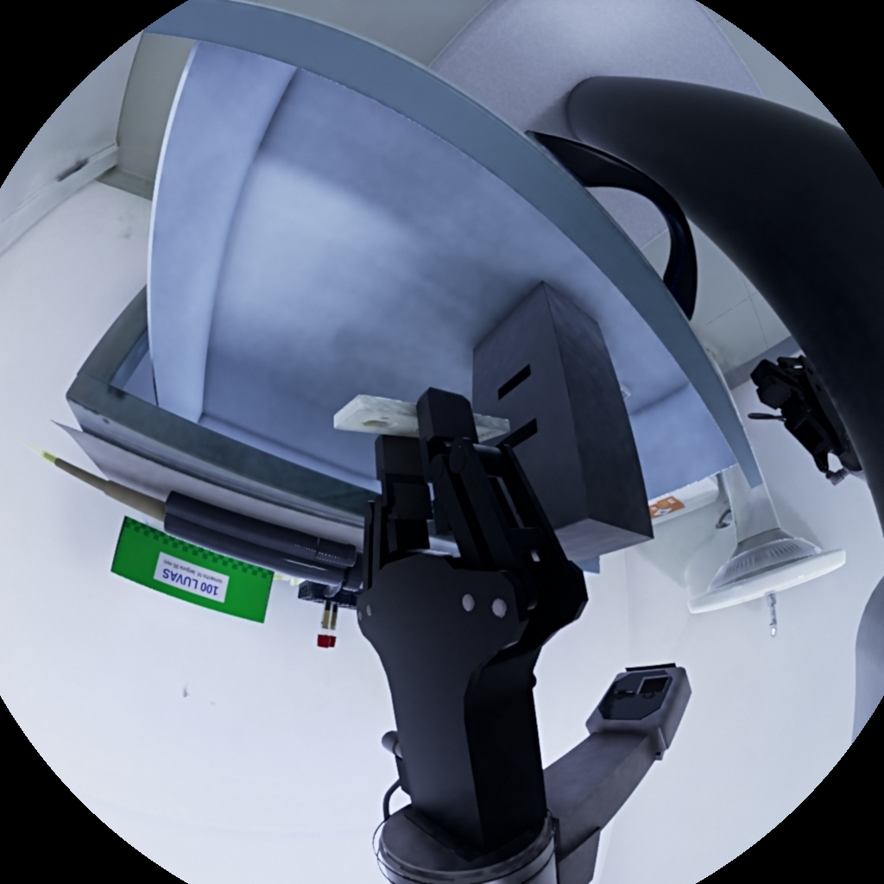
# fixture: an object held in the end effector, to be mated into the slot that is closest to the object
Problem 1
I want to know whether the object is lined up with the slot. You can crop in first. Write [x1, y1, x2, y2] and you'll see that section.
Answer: [240, 270, 570, 600]
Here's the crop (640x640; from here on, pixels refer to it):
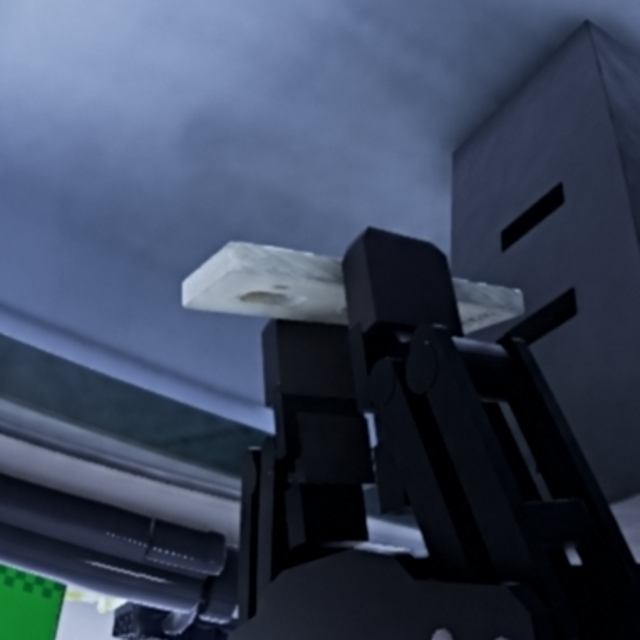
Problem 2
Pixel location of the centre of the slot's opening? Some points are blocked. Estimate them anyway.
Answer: (538, 324)
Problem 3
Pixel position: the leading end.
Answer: (489, 315)
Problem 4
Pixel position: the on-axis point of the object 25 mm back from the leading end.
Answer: (403, 303)
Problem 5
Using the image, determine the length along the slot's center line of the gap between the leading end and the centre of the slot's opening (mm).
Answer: 14.2
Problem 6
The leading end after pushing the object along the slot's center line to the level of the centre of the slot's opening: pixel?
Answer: (536, 335)
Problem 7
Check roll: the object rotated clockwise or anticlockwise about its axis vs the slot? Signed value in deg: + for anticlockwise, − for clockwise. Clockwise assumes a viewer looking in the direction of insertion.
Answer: -11
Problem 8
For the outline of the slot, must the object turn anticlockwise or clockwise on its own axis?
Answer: Anticlockwise
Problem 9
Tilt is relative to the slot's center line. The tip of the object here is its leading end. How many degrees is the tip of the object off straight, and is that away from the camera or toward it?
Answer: 15°, away from the camera
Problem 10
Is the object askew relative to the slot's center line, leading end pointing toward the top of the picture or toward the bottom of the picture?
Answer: Up
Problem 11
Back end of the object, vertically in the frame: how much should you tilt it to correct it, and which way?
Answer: 11°, up
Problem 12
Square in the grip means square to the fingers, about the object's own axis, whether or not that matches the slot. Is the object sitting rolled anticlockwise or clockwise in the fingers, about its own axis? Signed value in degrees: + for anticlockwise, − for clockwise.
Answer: -11
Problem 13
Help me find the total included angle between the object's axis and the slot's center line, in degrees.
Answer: 18
